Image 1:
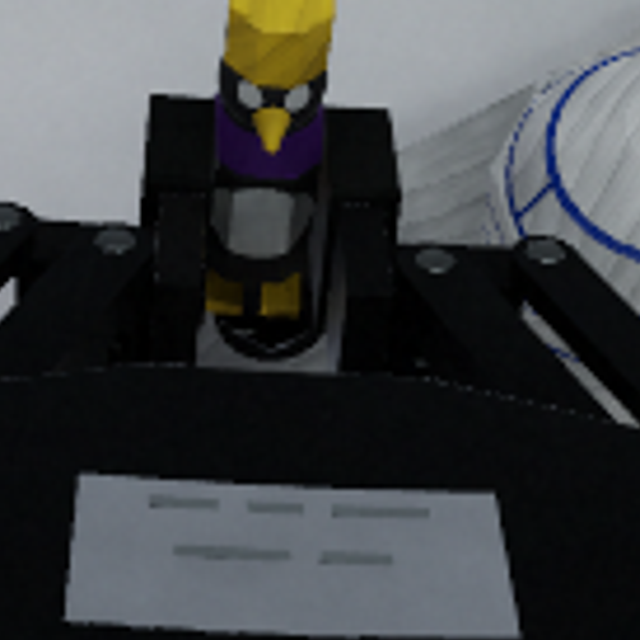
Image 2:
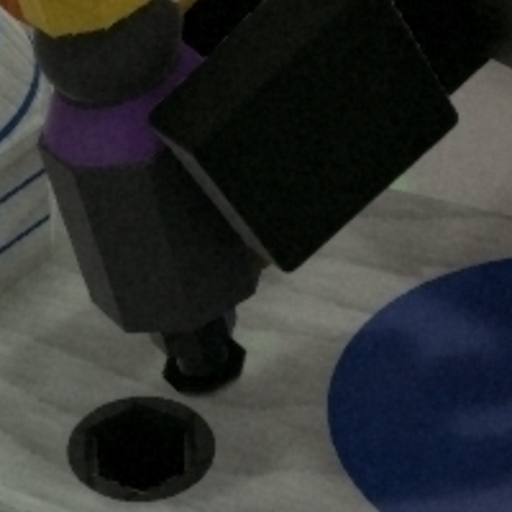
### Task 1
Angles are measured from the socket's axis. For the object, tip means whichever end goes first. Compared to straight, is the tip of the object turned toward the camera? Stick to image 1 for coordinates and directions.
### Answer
Yes

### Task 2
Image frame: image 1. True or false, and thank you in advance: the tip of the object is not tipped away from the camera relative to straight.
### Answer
True

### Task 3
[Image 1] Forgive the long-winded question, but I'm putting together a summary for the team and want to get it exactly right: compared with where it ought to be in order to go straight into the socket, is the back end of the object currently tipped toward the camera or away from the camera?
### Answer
Away

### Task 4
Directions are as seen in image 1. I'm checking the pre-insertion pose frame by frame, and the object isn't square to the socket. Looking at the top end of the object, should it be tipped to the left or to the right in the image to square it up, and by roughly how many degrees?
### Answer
To the left, about 7°

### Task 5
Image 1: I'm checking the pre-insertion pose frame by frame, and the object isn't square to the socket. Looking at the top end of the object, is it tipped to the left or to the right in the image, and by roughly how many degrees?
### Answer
To the right, about 7°

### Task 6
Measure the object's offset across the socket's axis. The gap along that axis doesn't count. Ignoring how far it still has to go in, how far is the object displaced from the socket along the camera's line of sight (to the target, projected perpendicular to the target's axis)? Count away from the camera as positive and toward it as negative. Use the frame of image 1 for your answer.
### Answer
-5.3 mm

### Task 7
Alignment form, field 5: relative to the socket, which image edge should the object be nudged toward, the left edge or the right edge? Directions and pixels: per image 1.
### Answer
Right edge
